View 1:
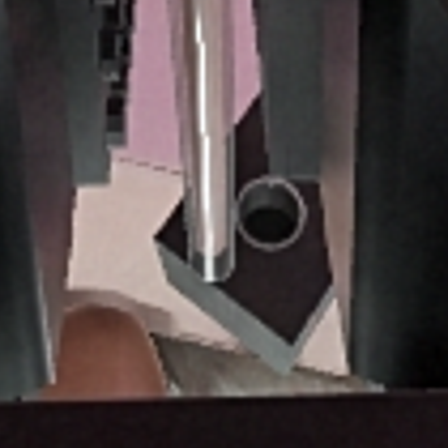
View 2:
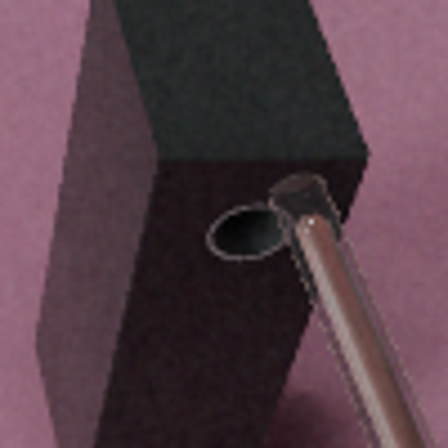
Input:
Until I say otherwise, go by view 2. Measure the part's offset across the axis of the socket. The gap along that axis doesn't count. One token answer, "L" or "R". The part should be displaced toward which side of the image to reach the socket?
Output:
L

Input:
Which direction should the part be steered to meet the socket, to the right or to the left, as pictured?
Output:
It should be steered to the left.

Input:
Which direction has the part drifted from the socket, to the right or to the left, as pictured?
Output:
It has drifted to the right.

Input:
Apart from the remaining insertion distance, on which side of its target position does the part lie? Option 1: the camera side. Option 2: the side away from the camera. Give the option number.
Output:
1

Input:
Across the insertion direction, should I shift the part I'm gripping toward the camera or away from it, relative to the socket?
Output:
I should shift it away from the camera.

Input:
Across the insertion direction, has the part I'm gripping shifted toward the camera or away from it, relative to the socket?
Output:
It has shifted toward the camera.

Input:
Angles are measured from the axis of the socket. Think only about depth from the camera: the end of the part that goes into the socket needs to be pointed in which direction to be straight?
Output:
Away from the camera

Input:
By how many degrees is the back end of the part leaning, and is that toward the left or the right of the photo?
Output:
3.6°, toward the right.

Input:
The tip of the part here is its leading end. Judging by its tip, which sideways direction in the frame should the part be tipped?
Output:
Right
